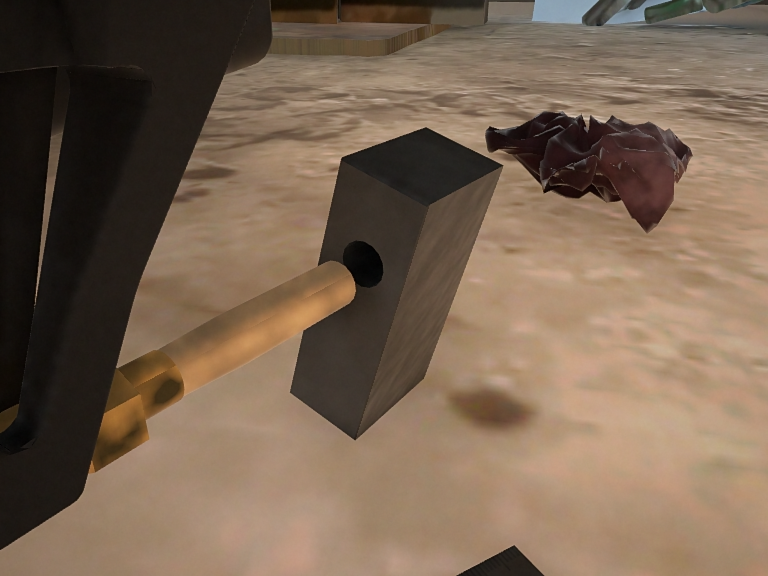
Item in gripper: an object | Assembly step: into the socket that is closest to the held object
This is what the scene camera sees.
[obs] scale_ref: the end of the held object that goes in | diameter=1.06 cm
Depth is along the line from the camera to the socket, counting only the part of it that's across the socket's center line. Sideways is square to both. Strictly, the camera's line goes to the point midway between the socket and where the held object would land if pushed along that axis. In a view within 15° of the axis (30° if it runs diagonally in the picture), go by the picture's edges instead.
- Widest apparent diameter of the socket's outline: 51 px
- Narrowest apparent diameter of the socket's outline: 37 px
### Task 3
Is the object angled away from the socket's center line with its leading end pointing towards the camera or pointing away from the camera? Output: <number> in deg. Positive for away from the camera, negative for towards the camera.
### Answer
-1
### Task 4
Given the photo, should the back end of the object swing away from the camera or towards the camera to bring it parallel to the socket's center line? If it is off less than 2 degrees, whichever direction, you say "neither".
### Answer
neither
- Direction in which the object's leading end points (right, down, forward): [0.58, -0.35, 0.74]
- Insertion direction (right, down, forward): [0.56, -0.36, 0.74]
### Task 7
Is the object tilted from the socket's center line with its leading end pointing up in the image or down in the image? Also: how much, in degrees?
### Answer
Down, 1 degree
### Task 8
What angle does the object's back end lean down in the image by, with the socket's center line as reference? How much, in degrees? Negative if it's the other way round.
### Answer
-1
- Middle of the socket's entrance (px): [362, 264]
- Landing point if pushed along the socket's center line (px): [360, 269]
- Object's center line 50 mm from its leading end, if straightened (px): [158, 387]
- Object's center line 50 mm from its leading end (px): [153, 382]
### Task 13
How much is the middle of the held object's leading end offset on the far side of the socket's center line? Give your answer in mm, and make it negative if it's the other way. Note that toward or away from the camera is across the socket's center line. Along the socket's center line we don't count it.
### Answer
1.5
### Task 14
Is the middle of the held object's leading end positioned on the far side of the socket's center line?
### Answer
Yes
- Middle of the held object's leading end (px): [336, 283]
